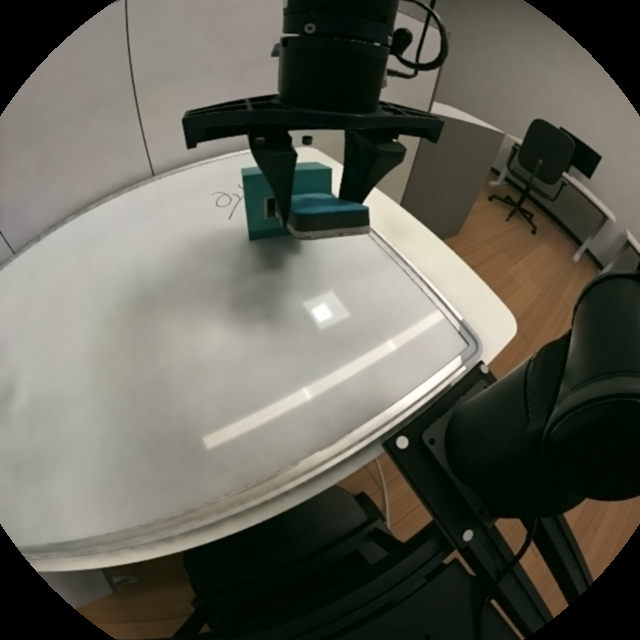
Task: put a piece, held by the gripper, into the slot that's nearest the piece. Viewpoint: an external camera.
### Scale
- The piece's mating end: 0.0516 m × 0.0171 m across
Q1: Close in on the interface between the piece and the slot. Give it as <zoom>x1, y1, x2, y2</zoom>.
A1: <zoom>210, 130, 360, 280</zoom>
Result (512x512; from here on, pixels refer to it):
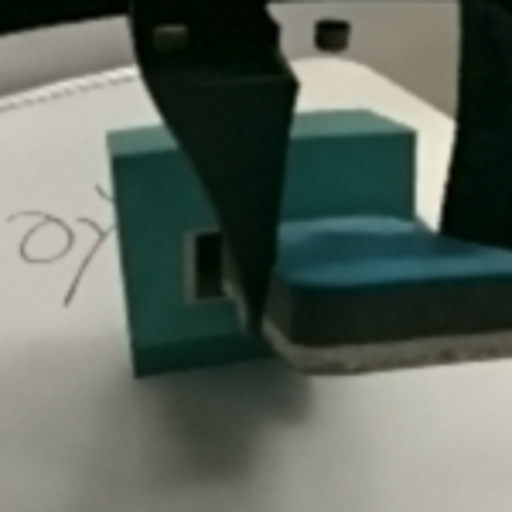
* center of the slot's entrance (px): (285, 256)
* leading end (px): (303, 250)
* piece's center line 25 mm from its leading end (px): (324, 260)
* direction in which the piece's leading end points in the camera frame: [-0.29, -0.51, 0.81]
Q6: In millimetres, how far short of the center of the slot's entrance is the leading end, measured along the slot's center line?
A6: Can't tell exactly at this size: about 0 to 16 mm. A closer look would settle it.
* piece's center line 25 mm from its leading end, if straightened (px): (325, 275)
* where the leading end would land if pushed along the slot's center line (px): (301, 248)
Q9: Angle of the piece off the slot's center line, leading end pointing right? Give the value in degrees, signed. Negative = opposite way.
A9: 0
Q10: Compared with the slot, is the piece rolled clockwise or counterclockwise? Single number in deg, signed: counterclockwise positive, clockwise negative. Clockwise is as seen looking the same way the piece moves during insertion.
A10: 0
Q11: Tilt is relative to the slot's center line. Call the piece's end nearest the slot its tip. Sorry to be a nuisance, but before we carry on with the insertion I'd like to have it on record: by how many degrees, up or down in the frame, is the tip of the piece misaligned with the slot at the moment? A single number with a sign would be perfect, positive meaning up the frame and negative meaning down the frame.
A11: -9°
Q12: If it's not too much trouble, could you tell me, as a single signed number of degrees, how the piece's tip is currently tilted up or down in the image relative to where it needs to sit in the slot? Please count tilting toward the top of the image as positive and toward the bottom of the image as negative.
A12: -9°
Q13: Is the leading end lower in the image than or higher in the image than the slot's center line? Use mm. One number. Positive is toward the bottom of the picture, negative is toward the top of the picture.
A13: -2.2
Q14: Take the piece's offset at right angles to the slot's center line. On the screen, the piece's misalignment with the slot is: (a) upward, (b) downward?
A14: (a) upward
